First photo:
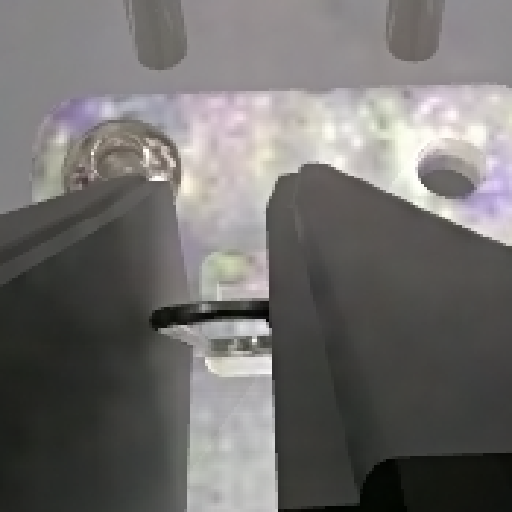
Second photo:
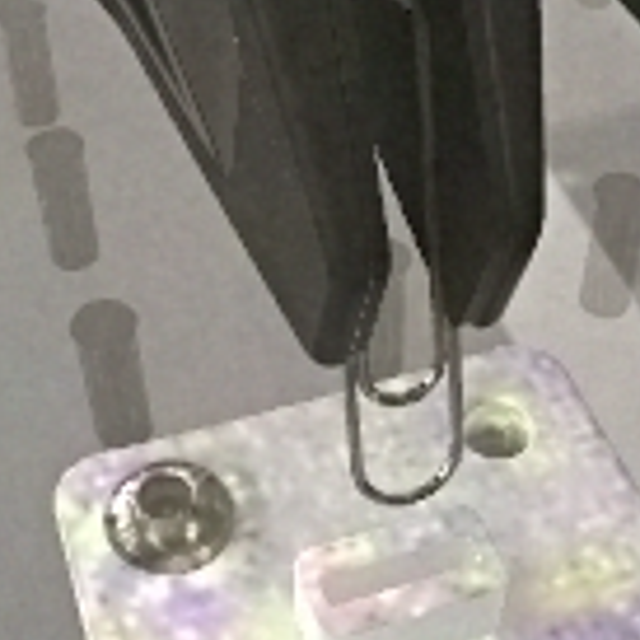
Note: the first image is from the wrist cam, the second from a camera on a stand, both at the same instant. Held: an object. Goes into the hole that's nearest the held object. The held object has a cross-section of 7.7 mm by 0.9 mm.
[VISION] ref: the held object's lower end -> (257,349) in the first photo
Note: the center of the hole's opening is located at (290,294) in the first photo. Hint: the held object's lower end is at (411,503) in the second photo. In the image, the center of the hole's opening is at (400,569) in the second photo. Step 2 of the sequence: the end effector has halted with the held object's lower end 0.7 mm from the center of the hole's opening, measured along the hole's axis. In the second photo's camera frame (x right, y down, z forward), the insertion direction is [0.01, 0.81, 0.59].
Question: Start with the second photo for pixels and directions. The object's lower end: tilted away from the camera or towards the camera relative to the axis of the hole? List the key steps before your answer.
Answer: If it were straight, the object would be seen about 34° from end-on
It's seen about 51° from end-on
Its top leans 51 - 34 = 17° away from the camera, so its lower end points towards the camera
=> towards
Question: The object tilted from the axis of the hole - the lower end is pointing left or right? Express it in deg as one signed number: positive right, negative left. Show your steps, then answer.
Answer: Lower end at (411,503)
30 mm back along its center line: (380,63)
If it were straight, that would be at (430,148)
The difference has a component of 56.1 px left
At about 19.6 px/mm, that's 56.1 / 19.6 = 2.9 mm
Its top leans asin(2.9 / 30) = 6° that way, so its lower end points right
=> 6
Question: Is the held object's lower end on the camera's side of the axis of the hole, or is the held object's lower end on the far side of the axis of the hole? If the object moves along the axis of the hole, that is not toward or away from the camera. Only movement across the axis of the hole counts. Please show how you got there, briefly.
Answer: The second photo: lower end at (411,503), hole at (400,569)
The first photo: lower end at (257,349), hole at (290,294)
Let g be the gap along the axis, d the offset away from the second photo's camera, and s the offset to the right in the second photo
s ≈ 0.4 mm
In the second photo it looks 4.3 mm out along the axis: 0.52 g + 0.85 d = 4.3
In the first photo it looks -3.5 mm out along the axis: 0.38 g - 0.84 d + 0.39 s = -3.5
Solving: g = 0.7 mm, d = 4.7 mm
=> far side
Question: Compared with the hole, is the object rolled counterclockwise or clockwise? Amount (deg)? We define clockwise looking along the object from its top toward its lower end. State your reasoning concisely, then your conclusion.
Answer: Across its lower end, its midline runs from (369,515) to (452,490)
Matched to the hole, that would run from (368,514) to (452,491)
So it's rolled about 2° counterclockwise
=> 2 degrees counterclockwise
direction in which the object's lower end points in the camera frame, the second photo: [0.08, 0.94, 0.32]
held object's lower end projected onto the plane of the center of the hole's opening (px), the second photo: (410,509)
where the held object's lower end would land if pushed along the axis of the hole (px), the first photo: (258,353)
